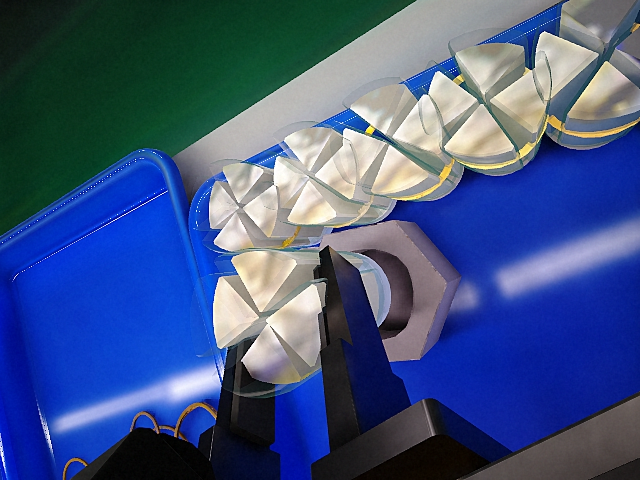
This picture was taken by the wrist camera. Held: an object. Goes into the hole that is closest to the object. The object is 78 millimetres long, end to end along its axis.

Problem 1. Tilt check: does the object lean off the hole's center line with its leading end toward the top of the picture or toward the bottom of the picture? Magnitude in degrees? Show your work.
Leading end at (351, 294)
50 mm back along its center line: (294, 309)
If it were straight, that would be at (295, 311)
The difference has a component of 1.1 px toward the top of the picture
At about 3.02 px/mm, that's 1.1 / 3.02 = 0.4 mm
Its rear end leans asin(0.4 / 50) = 0° that way
Final answer: 0°
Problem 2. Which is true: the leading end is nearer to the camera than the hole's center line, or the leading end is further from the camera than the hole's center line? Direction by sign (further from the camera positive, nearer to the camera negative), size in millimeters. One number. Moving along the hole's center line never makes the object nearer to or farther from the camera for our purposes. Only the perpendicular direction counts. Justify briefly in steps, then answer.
Leading end at (351, 294), hole at (368, 294)
Gap along the axis ≈ 13.7 mm
Pushed straight in, it lands at (362, 290)
Its miss has a component of 4.3 px further from the camera
Scale that way ≈ 2.02 px/mm
Offset = 4.3 / 2.02 = 2.1 mm
Final answer: +2.1
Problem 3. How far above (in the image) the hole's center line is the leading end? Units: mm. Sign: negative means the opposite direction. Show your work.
Leading end at (351, 294), hole at (368, 294)
Gap along the axis ≈ 13.7 mm
Pushed straight in, it lands at (362, 290)
Its miss has a component of 5.3 px toward the top of the picture
Scale that way ≈ 2.19 px/mm
Offset = 5.3 / 2.19 = 2.4 mm
Final answer: +2.4
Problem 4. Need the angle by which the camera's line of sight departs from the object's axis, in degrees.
23
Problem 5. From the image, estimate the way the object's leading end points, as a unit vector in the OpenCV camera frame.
[0.44, 0.00, 0.90]
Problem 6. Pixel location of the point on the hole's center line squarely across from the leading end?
(357, 298)
